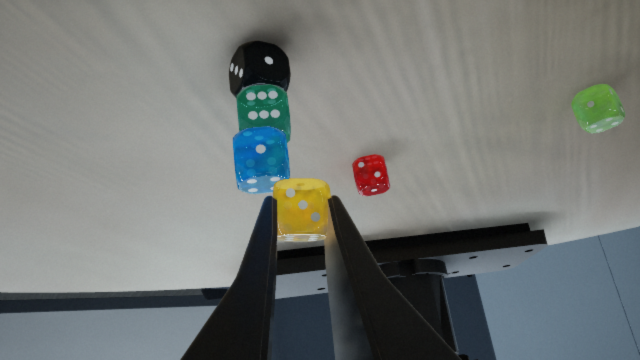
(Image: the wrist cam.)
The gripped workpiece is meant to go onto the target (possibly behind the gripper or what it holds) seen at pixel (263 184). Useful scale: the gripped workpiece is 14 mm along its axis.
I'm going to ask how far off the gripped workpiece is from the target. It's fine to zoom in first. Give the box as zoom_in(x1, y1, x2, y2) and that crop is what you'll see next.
zoom_in(200, 60, 420, 280)
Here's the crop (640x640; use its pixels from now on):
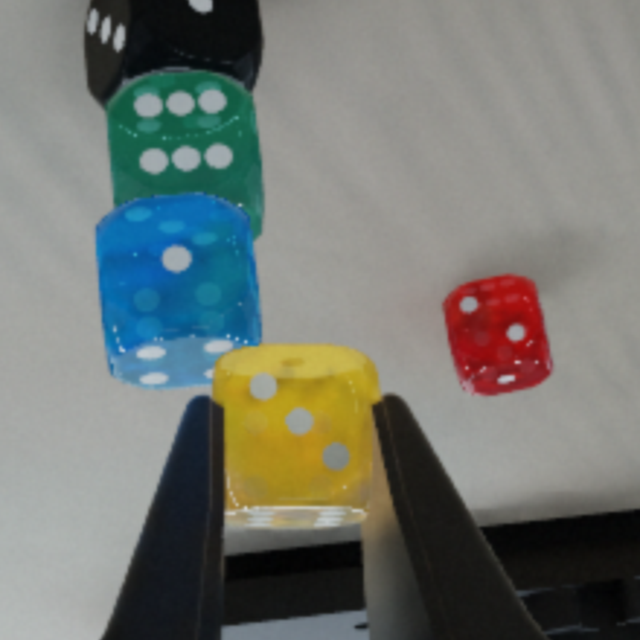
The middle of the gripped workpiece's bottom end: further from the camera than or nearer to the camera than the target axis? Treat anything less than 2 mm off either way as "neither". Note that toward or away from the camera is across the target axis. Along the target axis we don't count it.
Nearer
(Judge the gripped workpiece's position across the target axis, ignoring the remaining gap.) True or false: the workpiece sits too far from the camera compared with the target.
False
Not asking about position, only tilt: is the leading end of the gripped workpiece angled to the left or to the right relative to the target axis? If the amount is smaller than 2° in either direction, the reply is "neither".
Right
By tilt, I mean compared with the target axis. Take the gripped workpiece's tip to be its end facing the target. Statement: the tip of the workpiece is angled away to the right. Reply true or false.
true
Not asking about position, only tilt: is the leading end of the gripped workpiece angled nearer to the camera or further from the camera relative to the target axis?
Nearer
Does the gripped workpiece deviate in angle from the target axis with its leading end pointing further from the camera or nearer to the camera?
Nearer
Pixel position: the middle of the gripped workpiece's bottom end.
[292, 361]
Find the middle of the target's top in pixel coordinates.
[186, 363]
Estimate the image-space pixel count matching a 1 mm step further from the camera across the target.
4.4
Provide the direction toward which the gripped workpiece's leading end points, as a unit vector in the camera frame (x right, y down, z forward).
[-0.02, -0.97, 0.26]
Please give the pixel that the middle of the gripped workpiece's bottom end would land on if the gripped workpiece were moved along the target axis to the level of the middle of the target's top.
[289, 337]
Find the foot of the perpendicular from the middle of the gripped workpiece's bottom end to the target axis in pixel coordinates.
[188, 387]
